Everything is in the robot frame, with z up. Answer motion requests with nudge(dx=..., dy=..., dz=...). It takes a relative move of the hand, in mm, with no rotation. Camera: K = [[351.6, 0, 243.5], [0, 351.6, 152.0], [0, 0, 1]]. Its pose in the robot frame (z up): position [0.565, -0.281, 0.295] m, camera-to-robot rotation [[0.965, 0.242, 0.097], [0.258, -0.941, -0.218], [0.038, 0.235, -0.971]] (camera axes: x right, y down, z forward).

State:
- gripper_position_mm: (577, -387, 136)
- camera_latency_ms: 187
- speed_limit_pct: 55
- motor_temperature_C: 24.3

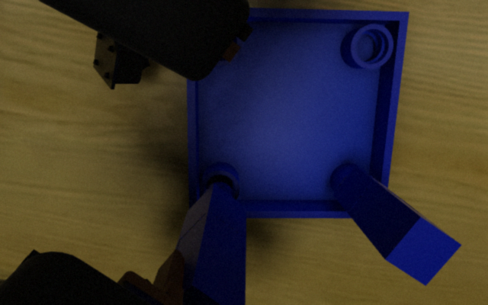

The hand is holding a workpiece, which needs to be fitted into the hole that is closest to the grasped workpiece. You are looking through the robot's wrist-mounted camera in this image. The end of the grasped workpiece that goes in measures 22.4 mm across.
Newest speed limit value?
55%

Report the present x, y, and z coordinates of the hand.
(577, -387, 136)

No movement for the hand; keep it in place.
nudge(dx=0, dy=0, dz=0)

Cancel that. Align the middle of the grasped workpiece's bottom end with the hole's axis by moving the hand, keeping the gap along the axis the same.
nudge(dx=0, dy=0, dz=0)
